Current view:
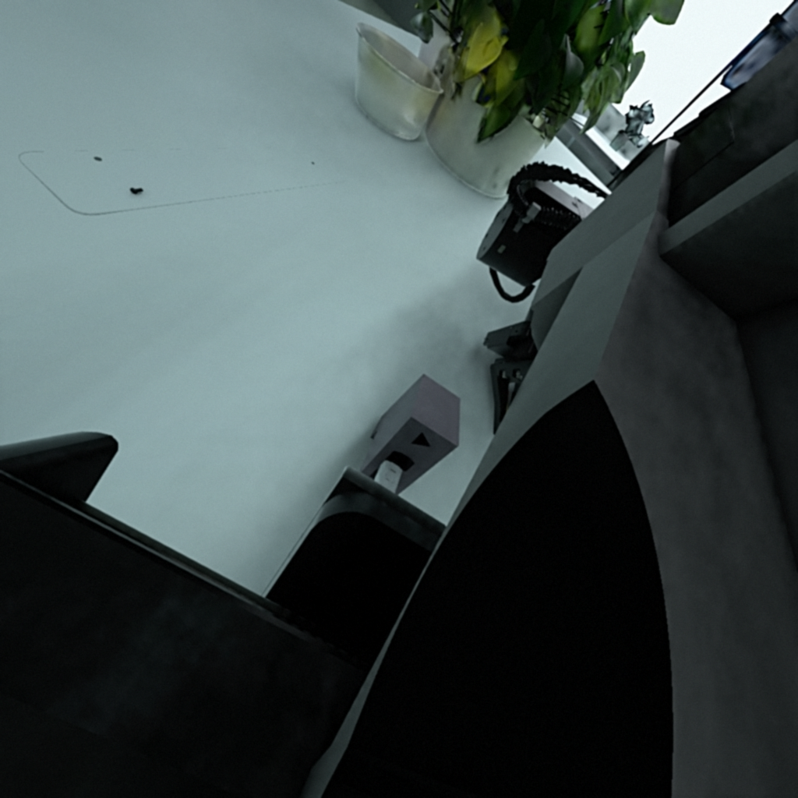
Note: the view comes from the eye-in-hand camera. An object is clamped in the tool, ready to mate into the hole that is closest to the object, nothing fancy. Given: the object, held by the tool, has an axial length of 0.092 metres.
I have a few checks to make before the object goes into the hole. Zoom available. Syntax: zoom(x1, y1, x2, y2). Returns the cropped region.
zoom(360, 430, 460, 530)
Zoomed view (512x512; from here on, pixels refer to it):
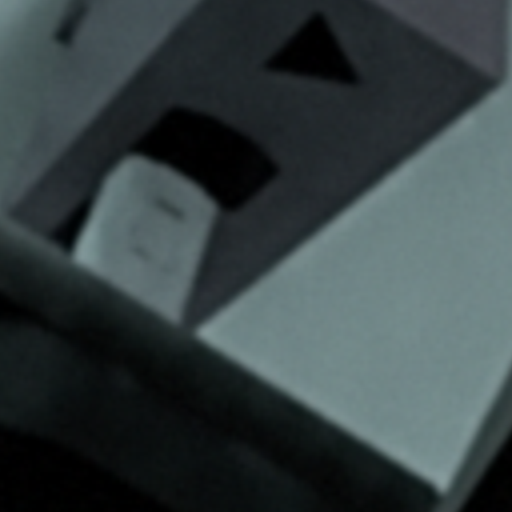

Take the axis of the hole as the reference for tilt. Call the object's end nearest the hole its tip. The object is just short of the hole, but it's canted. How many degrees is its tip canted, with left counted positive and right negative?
-3.3°

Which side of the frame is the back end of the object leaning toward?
Left

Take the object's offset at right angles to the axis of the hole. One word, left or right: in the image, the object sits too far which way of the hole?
left

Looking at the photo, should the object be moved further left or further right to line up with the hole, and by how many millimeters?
Further right, 3.3 mm

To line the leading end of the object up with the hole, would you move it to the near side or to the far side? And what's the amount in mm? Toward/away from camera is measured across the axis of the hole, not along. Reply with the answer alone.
Near side, 2.9 mm

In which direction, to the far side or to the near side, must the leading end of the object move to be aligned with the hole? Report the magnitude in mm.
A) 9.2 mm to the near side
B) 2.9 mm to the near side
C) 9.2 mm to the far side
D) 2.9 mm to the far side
B

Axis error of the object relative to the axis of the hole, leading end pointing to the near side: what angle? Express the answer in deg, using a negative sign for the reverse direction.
3.7

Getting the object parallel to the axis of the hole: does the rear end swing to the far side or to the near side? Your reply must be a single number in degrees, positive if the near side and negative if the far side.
3.7
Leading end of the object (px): (163, 192)
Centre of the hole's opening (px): (207, 158)
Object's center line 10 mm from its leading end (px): (131, 274)
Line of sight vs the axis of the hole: 50.0 deg
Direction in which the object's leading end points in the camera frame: [0.29, -0.58, 0.76]
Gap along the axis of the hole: 3.6 mm
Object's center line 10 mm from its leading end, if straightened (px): (138, 272)
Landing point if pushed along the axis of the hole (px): (171, 166)
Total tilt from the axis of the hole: 4.9 deg
